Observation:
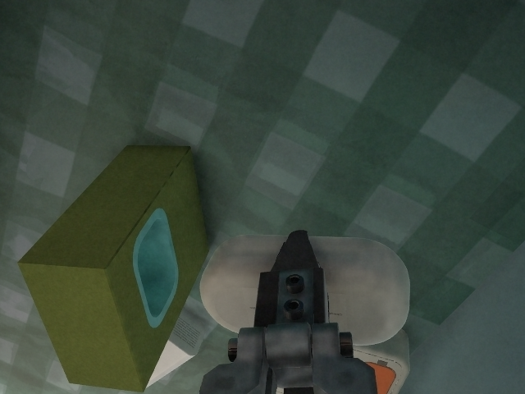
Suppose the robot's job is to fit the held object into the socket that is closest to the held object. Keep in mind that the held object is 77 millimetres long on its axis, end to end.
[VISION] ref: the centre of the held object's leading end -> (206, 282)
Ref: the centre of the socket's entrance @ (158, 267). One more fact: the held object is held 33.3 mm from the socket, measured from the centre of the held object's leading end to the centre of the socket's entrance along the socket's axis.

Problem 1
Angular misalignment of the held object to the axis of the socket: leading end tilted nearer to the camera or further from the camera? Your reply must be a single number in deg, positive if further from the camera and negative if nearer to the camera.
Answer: 5
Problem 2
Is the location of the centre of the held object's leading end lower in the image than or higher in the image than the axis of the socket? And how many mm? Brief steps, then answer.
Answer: Leading end at (206, 282), socket at (158, 267)
Gap along the axis ≈ 33.3 mm
Pushed straight in, it lands at (128, 276)
Its miss has a component of 10.5 px toward the bottom of the picture
Scale that way ≈ 2.33 px/mm
Offset = 10.5 / 2.33 = 4.5 mm
Answer: 4.5 mm lower
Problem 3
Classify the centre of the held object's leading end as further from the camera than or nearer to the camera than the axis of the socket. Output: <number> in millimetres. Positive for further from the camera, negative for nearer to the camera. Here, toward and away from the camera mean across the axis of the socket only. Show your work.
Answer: Leading end at (206, 282), socket at (158, 267)
Gap along the axis ≈ 33.3 mm
Pushed straight in, it lands at (128, 276)
Its miss has a component of 27.9 px nearer to the camera
Scale that way ≈ 0.99 px/mm
Offset = 27.9 / 0.99 = 28.2 mm
Answer: -28.2
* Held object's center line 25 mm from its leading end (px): (267, 285)
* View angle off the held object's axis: 67°
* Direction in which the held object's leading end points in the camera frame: [-0.96, -0.01, 0.29]
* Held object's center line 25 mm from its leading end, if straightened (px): (268, 286)
